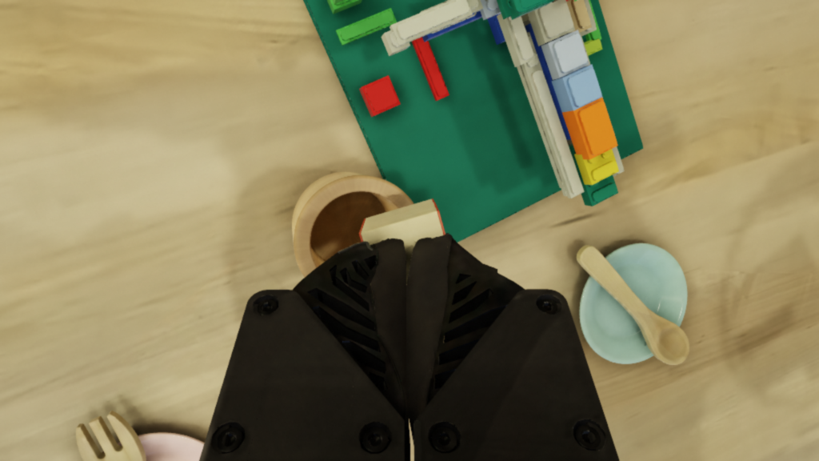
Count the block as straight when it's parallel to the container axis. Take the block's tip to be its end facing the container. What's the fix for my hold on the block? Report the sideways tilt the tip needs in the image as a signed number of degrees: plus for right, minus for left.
-12.8°
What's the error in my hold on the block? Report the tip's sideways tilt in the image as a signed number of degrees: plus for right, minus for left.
12.8°
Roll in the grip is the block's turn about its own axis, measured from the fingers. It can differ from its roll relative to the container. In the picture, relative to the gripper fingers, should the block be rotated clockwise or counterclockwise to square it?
It should be rotated clockwise.
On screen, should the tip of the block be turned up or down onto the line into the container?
down
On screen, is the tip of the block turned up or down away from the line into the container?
up
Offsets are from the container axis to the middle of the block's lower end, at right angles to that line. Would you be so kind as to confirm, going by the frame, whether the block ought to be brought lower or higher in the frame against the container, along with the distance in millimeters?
Lower, 1.9 mm
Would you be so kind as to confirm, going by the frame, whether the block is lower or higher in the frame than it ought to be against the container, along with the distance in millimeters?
Higher, 1.9 mm
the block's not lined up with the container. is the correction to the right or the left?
to the left
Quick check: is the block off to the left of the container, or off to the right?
It's off to the right.
